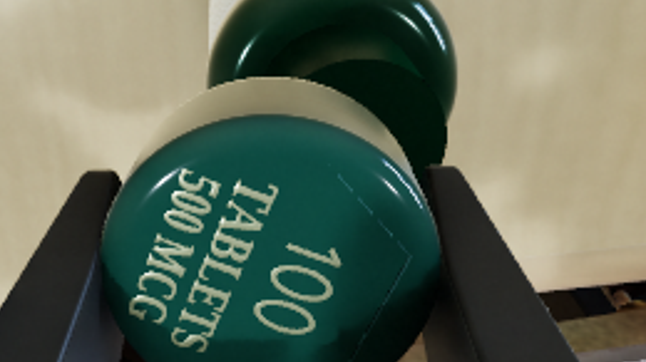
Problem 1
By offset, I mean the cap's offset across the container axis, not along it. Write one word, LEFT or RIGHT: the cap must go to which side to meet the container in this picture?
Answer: RIGHT

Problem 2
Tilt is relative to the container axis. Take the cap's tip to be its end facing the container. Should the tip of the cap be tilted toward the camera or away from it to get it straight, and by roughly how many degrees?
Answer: Toward the camera, 5°

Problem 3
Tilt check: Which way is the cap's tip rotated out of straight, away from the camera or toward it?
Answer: The tip is rotated 5° away from the camera.

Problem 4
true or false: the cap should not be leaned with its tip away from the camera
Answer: true

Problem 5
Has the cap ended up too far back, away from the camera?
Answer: No

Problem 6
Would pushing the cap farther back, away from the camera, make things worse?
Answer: No

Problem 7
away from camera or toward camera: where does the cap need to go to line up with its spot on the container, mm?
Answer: away from camera, 5.0 mm

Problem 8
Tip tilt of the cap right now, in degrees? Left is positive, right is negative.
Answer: -4°
